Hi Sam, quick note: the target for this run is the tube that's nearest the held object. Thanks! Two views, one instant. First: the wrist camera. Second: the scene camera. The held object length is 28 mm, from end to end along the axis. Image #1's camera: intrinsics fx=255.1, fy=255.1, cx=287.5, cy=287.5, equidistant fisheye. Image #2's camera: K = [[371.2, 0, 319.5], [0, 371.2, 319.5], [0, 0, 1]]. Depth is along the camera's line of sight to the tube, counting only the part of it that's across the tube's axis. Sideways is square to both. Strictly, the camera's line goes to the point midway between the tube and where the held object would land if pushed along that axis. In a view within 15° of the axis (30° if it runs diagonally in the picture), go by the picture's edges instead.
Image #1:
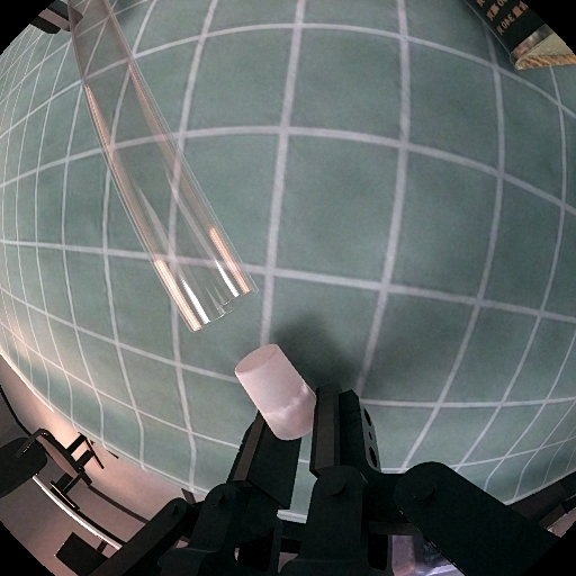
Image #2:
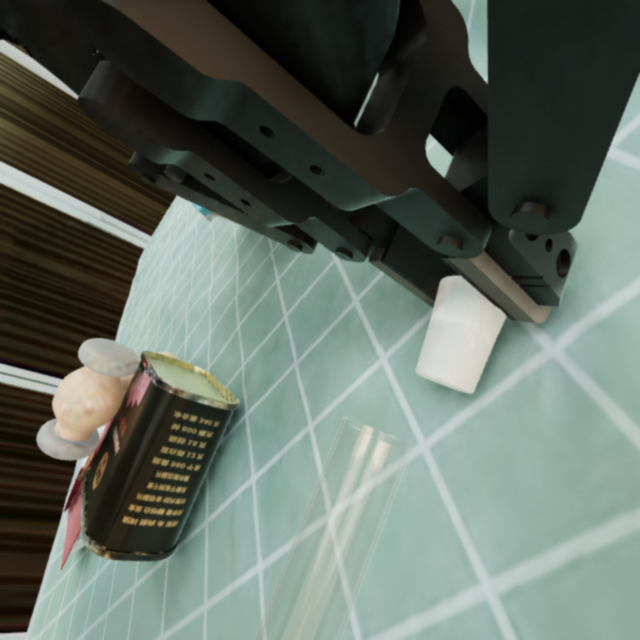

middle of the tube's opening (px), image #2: [377, 431]
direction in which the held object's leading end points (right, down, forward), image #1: [-0.50, -0.86, -0.15]
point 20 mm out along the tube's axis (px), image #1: [265, 374]
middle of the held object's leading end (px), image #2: [443, 383]
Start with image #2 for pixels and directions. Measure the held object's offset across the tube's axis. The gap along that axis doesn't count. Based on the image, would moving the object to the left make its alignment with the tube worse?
No
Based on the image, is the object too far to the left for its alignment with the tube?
No
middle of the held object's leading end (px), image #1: [255, 357]
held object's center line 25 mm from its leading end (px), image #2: [472, 299]
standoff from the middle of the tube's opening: 18.7 mm
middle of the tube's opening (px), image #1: [224, 310]
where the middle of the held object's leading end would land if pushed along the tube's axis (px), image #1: [222, 306]
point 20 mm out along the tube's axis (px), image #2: [404, 362]
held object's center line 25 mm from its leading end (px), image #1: [294, 413]
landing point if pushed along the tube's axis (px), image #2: [418, 448]
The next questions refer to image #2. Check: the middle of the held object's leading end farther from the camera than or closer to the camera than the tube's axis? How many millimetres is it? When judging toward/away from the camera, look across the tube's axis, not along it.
farther, 4.0 mm
